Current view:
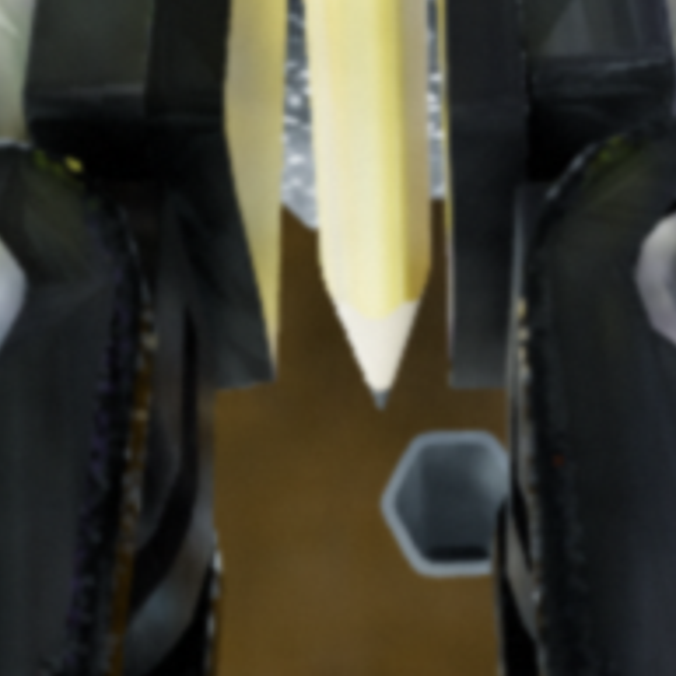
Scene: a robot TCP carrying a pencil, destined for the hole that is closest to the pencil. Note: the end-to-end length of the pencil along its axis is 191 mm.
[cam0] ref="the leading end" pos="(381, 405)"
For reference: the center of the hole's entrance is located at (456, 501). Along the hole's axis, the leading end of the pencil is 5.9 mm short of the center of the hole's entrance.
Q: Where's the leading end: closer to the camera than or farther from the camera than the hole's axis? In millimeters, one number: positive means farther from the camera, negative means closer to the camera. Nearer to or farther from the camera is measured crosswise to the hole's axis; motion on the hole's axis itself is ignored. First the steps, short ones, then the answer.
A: Leading end at (381, 405), hole at (456, 501)
Gap along the axis ≈ 5.9 mm
Pushed straight in, it lands at (384, 444)
Its miss has a component of 61.3 px farther from the camera
Scale that way ≈ 13.89 px/mm
Offset = 61.3 / 13.89 = 4.4 mm
Answer: 4.4

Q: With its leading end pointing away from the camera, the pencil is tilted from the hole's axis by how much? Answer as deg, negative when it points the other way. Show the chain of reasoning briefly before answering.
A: If it were straight, the pencil would be seen about 26° from end-on
It's seen about 32° from end-on
Its back end leans 32 - 26 = 6° farther from the camera, so its leading end points closer to the camera
Answer: -6

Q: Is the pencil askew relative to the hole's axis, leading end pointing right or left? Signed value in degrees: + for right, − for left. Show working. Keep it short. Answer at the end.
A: Leading end at (381, 405)
30 mm back along its center line: (370, 128)
If it were straight, that would be at (365, 171)
The difference has a component of 6.4 px right
At about 15.8 px/mm, that's 6.4 / 15.8 = 0.4 mm
Its back end leans asin(0.4 / 30) = 1° that way, so its leading end points left
Answer: -1
